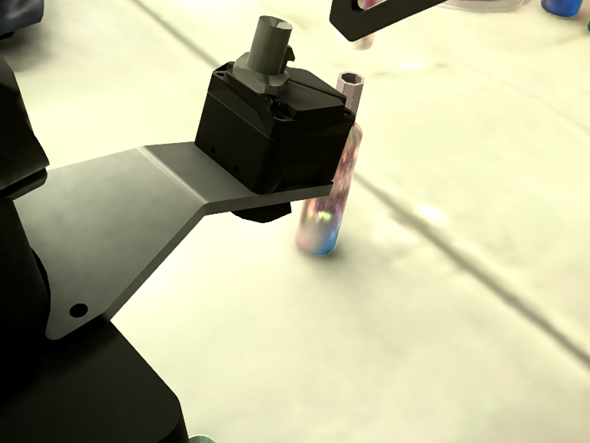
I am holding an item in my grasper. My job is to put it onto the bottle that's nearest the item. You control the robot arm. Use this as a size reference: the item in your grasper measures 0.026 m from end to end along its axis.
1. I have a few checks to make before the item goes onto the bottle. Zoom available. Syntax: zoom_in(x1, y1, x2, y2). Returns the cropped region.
zoom_in(260, 0, 400, 140)
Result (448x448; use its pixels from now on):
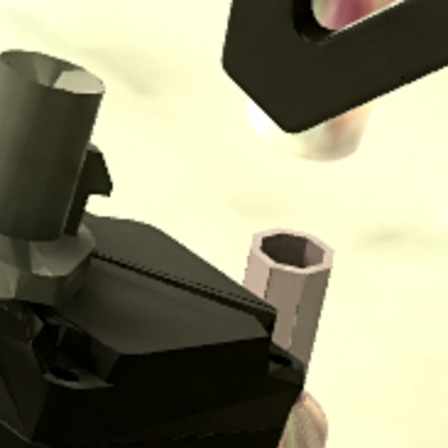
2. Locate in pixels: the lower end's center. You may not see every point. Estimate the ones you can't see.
[301, 131]
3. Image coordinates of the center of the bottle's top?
[292, 250]
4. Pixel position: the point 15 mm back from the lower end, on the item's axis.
[336, 38]
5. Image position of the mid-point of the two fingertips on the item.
[289, 78]
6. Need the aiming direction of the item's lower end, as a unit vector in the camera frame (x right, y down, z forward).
[-0.27, 0.71, 0.65]
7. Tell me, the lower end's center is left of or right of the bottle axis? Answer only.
left
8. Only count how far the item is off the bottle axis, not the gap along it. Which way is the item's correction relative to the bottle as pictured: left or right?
Right
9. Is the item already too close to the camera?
No
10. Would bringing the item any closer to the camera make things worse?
No
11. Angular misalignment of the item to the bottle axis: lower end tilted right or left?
left
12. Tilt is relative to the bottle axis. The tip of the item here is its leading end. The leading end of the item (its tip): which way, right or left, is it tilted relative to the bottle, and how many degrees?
Left, 7°
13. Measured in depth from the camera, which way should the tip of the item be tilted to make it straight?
Toward the camera
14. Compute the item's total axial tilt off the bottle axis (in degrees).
8
